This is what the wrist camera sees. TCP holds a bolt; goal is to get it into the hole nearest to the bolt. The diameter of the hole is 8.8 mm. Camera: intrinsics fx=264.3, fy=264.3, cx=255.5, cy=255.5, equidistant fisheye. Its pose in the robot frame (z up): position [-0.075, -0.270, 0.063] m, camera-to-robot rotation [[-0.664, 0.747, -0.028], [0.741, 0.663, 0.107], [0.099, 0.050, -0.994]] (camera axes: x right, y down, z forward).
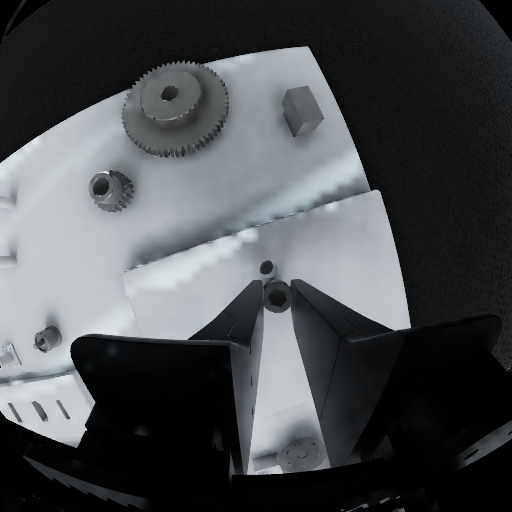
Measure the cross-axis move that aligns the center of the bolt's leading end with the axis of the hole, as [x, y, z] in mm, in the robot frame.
[-5.6, -7.7, 0.0]

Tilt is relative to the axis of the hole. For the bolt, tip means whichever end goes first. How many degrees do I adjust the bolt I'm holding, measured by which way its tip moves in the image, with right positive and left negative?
-5°

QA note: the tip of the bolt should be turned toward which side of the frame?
Left

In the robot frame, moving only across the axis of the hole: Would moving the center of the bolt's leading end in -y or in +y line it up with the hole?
-y

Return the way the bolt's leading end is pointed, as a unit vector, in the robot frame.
[-0.04, 0.09, -1.00]

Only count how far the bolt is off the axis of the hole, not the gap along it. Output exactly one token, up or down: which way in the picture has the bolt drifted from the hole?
down

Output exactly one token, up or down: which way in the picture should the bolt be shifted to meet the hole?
up

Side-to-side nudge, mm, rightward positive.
-2.0 mm

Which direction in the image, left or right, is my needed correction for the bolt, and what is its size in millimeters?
Left, 2.0 mm
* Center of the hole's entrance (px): [268, 269]
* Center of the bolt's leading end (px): [272, 287]
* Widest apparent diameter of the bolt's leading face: 17 px
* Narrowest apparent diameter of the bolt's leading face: 16 px
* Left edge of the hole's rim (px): [259, 269]
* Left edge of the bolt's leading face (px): [264, 287]
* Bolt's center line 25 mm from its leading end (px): [276, 296]

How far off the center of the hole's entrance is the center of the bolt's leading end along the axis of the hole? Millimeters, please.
Unclear from nearly end-on: probably 0 to 4 mm. A side view would help.
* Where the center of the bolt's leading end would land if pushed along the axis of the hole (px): [272, 287]
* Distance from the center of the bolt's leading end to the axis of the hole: 9.5 mm
